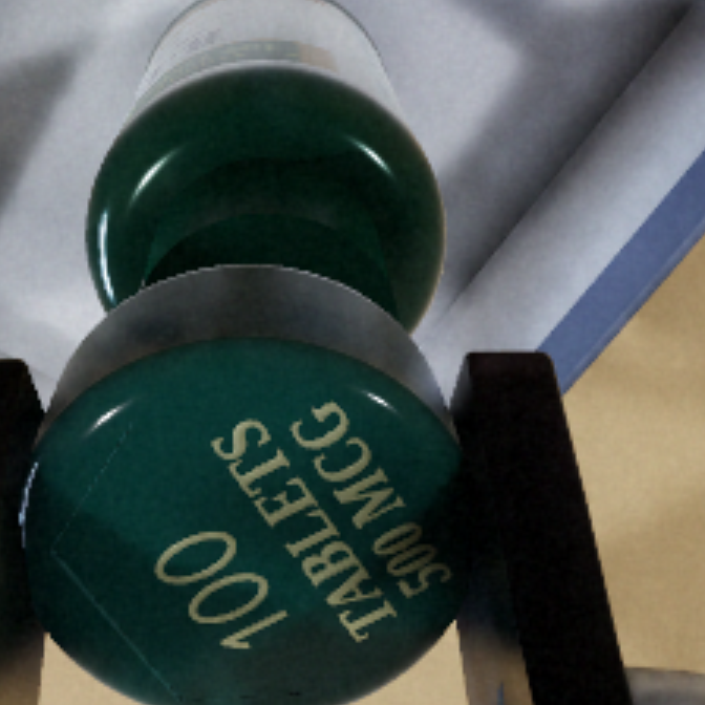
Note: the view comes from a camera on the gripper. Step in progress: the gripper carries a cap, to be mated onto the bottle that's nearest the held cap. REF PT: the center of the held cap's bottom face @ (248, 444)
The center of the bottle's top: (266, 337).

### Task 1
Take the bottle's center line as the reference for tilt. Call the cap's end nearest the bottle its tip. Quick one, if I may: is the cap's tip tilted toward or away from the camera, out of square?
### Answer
Away
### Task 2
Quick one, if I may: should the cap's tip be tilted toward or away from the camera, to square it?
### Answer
Toward
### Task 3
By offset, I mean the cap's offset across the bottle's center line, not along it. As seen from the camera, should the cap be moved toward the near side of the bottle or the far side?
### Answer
near
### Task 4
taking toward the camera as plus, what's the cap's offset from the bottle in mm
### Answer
-1.9 mm
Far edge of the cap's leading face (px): (247, 600)
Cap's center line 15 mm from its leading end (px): (247, 539)
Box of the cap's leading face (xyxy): [49, 261, 445, 600]
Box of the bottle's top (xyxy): [132, 213, 399, 448]
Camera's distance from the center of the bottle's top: 11.6 cm
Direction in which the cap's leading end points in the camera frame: [-0.02, -0.39, 0.92]
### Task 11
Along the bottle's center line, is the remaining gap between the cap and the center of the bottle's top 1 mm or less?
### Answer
No
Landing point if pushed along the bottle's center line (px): (250, 350)
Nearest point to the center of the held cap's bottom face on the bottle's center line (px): (267, 428)
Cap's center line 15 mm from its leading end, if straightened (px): (245, 543)
